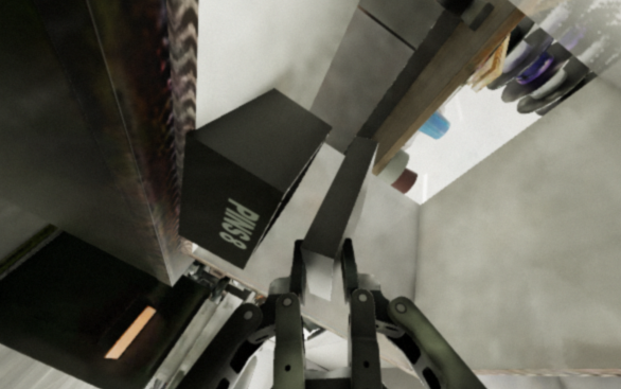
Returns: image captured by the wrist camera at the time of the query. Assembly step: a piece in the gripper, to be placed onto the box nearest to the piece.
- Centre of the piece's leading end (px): (331,220)
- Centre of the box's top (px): (289,196)
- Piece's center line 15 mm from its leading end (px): (348,225)
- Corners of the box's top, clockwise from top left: (333,126), (290,198), (242,271), (285,193)
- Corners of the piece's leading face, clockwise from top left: (355,135), (346,207), (310,293), (299,246)
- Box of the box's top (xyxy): [242, 126, 333, 271]
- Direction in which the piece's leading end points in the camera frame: [-0.93, -0.30, 0.20]
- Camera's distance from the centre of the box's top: 19.4 cm
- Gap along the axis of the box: 39.5 mm
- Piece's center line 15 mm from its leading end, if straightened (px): (346,229)
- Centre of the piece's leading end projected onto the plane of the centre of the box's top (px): (290,194)
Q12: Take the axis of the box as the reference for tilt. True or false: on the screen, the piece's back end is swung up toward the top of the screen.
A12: True
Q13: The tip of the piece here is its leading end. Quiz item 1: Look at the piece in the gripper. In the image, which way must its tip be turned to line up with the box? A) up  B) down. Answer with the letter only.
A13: A
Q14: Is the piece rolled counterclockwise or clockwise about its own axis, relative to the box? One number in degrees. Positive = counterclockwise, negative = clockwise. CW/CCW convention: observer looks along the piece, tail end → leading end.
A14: 16
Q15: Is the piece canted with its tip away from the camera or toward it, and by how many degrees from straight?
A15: Tip away from the camera, 20°
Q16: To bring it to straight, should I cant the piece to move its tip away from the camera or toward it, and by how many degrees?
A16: Tip toward the camera, 20°
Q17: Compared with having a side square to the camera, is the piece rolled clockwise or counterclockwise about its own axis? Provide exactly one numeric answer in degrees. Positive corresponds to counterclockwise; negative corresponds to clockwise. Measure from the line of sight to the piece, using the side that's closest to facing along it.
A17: -29
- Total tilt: 23°
